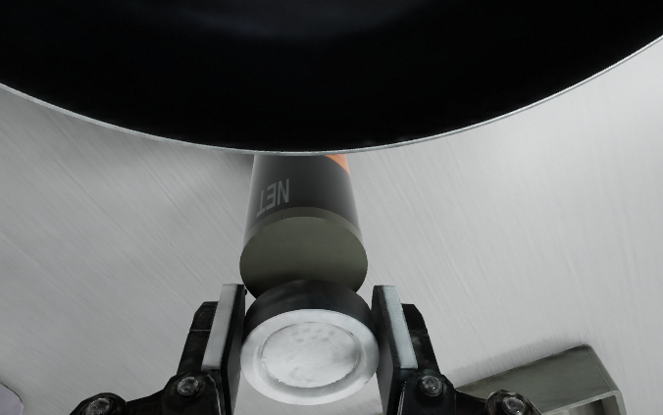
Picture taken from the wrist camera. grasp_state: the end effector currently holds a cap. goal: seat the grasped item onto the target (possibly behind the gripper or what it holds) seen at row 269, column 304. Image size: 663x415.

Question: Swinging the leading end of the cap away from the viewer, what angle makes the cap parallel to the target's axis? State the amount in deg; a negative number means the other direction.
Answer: -1
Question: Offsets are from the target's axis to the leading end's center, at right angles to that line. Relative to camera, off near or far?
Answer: Far
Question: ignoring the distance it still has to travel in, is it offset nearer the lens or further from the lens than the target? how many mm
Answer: further from the lens, 14.0 mm
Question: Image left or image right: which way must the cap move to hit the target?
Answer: Image left
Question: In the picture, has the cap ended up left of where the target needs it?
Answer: No
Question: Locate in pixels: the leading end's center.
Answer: (309, 328)
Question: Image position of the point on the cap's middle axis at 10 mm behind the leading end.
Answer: (309, 354)
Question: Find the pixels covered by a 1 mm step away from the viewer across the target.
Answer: 2.4
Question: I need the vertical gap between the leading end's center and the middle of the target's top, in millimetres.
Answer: 12.1 mm
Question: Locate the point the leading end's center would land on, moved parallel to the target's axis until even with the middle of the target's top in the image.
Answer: (308, 300)
